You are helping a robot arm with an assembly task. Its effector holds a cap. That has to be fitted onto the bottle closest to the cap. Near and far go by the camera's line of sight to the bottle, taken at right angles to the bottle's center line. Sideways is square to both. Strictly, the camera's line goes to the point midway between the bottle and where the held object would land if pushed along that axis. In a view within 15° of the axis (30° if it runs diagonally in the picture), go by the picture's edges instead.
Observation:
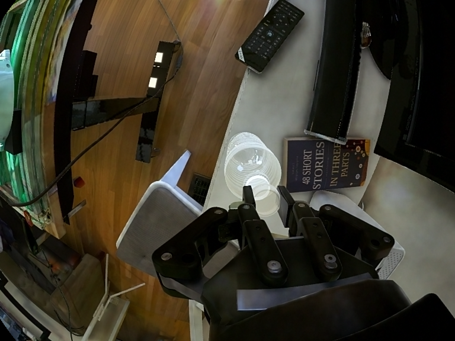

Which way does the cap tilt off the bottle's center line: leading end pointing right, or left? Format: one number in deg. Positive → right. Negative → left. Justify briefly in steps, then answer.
Leading end at (263, 198)
10 mm back along its center line: (265, 202)
If it were straight, that would be at (265, 203)
The difference has a component of 0.6 px right
At about 1.18 px/mm, that's 0.6 / 1.18 = 0.5 mm
Its tail end leans asin(0.5 / 10) = 3° that way, so its leading end points left
=> -3

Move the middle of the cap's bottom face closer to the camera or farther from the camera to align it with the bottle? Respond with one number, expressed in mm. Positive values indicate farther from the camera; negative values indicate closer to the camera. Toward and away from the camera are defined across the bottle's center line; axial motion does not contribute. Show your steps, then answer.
Leading end at (263, 198), bottle at (258, 189)
Gap along the axis ≈ 3.4 mm
Pushed straight on, it lands at (263, 196)
Its miss has a component of 8.6 px farther from the camera
Scale that way ≈ 0.99 px/mm
Offset = 8.6 / 0.99 = 8.7 mm
=> -8.7
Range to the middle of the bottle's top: 16.8 cm
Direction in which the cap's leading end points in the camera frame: [0.01, -0.21, 0.98]
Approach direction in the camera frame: [0.03, -0.31, 0.95]
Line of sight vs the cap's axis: 23°
